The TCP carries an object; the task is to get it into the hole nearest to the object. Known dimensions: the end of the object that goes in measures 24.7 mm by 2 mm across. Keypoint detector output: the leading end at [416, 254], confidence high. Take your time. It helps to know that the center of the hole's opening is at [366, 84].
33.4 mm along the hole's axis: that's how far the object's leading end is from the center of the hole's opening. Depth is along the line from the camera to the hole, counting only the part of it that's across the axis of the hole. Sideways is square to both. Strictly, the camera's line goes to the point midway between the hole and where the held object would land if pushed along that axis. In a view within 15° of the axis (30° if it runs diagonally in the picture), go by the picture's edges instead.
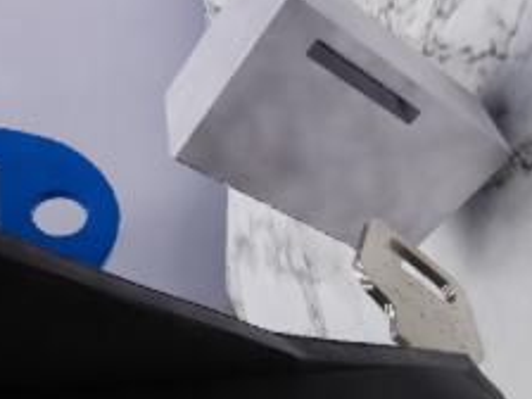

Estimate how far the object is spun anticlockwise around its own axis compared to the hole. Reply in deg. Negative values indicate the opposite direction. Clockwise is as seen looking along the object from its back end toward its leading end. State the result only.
-2
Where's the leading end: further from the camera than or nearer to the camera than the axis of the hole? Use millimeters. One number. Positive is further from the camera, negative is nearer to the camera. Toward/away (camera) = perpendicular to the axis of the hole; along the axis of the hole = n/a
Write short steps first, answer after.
Leading end at [416, 254], hole at [366, 84]
Gap along the axis ≈ 33.4 mm
Pushed straight in, it lands at [368, 140]
Its miss has a component of 50.7 px further from the camera
Scale that way ≈ 4.48 px/mm
Offset = 50.7 / 4.48 = 11.3 mm
Answer: 11.3
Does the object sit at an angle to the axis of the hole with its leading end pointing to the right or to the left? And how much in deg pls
right, 9°
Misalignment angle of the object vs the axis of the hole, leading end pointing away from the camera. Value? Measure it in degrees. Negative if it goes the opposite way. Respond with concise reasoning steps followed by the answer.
Leading end at [416, 254]
20 mm back along its center line: [423, 330]
If it were straight, that would be at [456, 345]
The difference has a component of 22.1 px nearer to the camera
At about 4.18 px/mm, that's 22.1 / 4.18 = 5.3 mm
Its back end leans asin(5.3 / 20) = 15° that way, so its leading end points further from the camera
Answer: 15
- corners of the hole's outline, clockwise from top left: [317, 38], [421, 111], [409, 125], [304, 54]
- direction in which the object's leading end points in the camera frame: [0.06, -0.61, 0.79]
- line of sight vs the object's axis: 32°
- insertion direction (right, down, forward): [-0.20, -0.73, 0.65]
